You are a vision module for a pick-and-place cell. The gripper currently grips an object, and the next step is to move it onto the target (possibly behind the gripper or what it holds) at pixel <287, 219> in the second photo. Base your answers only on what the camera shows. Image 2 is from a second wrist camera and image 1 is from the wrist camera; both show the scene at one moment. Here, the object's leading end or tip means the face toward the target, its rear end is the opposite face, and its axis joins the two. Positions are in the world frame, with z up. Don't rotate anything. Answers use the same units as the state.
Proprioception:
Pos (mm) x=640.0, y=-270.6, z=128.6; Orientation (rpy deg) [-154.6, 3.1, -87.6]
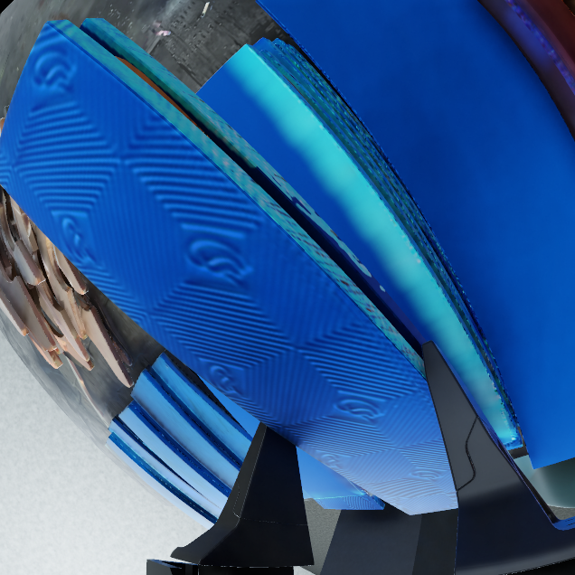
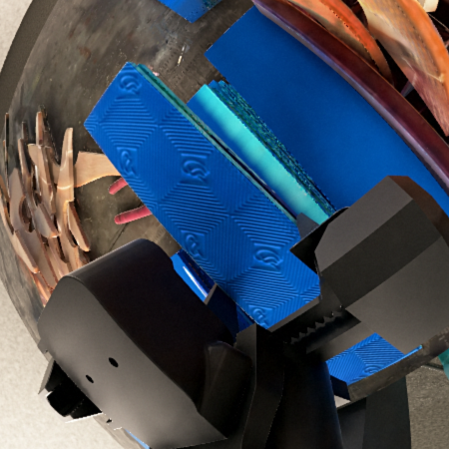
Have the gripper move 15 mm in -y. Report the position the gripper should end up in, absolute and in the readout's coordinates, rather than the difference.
x=640.0, y=-285.6, z=128.6
